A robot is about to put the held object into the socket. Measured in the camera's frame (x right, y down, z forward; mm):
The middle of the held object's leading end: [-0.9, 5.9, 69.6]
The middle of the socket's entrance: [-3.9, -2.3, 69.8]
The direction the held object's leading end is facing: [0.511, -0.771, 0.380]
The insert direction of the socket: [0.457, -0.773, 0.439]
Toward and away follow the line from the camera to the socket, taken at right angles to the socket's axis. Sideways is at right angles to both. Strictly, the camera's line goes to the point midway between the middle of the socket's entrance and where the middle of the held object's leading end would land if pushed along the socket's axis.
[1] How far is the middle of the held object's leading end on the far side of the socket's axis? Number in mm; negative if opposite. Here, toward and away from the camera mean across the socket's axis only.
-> 2.2
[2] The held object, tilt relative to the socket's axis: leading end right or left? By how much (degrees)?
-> 2.7° right
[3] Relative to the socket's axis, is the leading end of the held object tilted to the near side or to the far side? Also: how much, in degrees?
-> 3.7° to the near side
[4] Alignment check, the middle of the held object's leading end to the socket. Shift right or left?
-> Left
